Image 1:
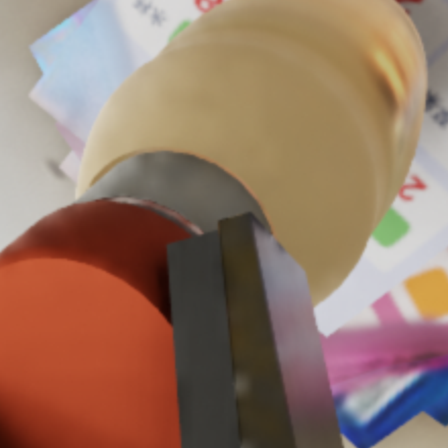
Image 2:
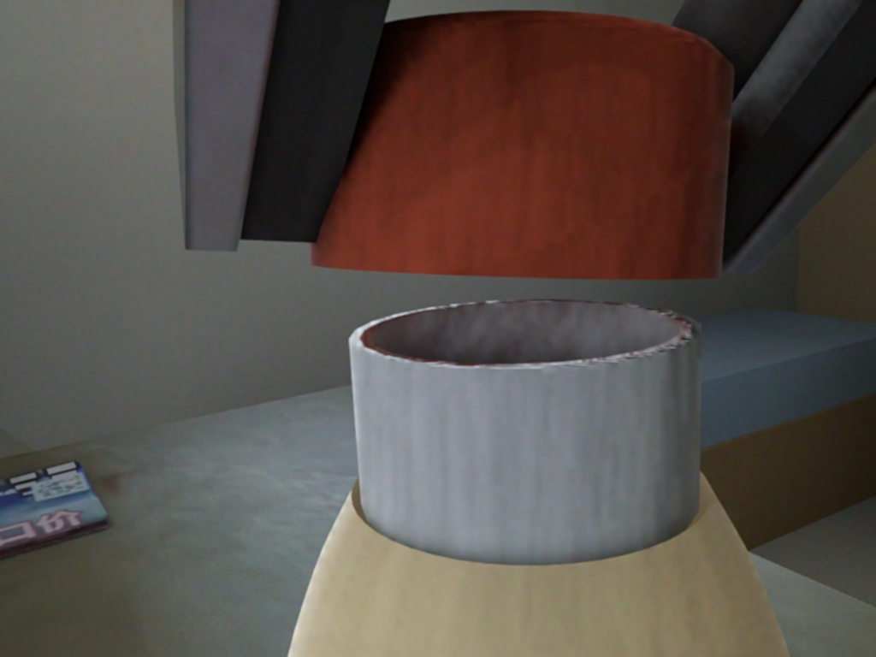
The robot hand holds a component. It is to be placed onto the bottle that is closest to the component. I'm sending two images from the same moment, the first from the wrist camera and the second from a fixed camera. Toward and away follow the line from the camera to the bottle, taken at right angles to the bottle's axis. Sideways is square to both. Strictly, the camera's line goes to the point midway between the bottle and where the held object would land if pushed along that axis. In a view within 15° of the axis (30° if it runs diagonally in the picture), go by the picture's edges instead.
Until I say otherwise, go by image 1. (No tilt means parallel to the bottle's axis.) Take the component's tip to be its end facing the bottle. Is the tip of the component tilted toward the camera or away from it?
away
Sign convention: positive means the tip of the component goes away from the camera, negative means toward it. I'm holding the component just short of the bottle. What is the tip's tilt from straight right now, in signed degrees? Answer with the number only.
6
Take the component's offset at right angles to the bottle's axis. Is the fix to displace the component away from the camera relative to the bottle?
No
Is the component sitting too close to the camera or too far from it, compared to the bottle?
Too far
